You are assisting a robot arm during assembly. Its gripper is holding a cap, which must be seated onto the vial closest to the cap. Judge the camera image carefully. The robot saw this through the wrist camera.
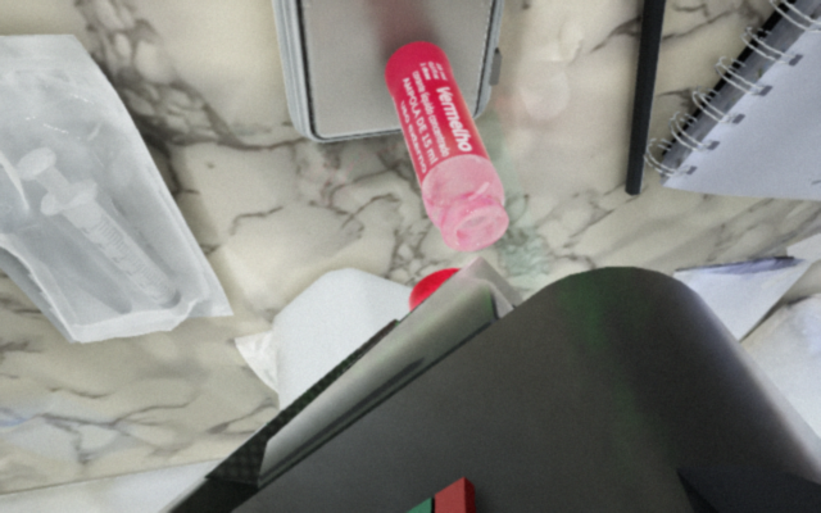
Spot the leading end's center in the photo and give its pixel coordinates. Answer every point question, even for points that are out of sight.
[448, 298]
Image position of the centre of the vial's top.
[476, 231]
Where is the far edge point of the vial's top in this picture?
[482, 250]
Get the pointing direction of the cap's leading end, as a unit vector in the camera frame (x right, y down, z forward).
[-0.15, -0.62, 0.77]
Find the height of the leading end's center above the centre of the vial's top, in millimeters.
19.5 mm
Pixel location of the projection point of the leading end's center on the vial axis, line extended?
[503, 302]
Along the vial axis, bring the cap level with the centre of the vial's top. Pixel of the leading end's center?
[425, 224]
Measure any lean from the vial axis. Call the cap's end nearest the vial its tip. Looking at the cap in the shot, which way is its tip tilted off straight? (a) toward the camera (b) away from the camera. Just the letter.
b
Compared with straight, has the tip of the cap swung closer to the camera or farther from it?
farther
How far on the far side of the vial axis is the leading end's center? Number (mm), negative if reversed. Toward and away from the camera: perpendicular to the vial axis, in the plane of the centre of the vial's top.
-8.7
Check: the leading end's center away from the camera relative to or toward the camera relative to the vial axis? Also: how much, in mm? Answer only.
Toward, 8.7 mm
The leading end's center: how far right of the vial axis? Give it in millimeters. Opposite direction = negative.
-10.3
